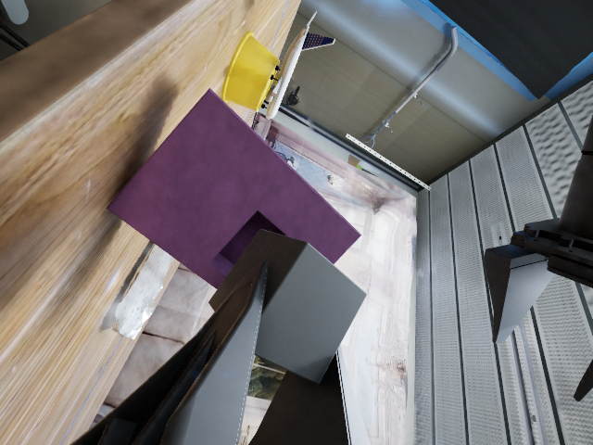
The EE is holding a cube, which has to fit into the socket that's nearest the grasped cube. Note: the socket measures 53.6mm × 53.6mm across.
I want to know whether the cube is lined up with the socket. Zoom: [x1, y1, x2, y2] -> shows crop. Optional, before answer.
[150, 160, 370, 380]
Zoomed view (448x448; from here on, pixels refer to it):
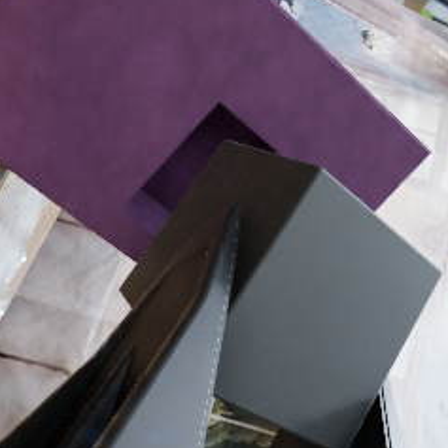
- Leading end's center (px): (236, 252)
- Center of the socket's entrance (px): (225, 202)
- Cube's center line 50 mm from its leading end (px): (328, 316)
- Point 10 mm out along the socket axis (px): (225, 212)
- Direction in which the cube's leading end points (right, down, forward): [-0.53, -0.10, 0.84]
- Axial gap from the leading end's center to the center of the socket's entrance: 33.4 mm
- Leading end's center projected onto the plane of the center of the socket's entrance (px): (233, 213)
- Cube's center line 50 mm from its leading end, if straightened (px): (243, 351)
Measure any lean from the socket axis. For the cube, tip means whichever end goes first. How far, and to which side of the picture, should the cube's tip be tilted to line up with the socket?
24° to the right
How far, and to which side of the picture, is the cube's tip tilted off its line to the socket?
24° to the left
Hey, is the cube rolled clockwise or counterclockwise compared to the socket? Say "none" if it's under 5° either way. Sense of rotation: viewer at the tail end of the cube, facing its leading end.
none
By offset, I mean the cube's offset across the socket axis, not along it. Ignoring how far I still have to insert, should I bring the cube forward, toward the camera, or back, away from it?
I should bring it forward.
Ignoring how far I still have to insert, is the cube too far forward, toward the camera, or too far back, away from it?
It's too far back.
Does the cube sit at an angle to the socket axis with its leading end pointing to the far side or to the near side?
Far side
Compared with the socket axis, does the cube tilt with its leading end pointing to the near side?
No
